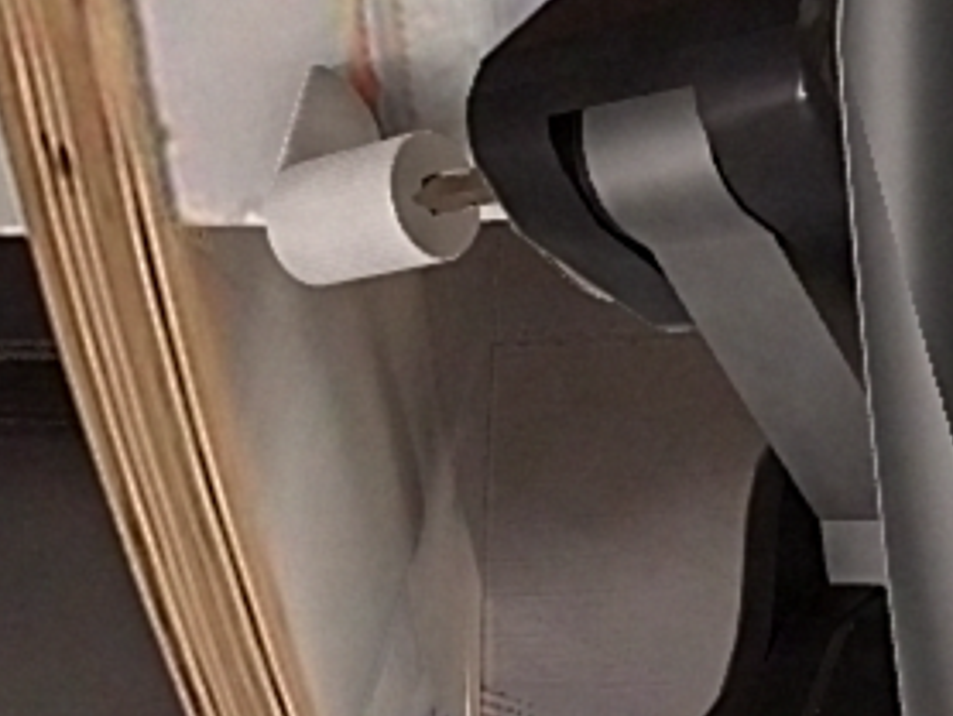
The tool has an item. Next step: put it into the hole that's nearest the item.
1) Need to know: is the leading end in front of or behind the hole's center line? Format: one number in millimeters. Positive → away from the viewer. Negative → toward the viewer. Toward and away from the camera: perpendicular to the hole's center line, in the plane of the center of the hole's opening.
-8.1

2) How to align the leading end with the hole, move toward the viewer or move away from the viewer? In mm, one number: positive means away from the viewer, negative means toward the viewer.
8.1

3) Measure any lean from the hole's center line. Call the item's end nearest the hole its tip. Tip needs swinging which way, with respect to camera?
Toward the camera.

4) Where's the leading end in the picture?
(416, 199)

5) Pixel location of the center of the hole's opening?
(436, 195)

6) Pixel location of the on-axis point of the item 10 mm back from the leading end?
(454, 191)

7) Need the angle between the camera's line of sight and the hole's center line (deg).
46

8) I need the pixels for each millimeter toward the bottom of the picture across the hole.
6.1

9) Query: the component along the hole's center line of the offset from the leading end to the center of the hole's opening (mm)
3.0

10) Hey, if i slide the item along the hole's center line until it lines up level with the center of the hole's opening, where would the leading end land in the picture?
(403, 202)
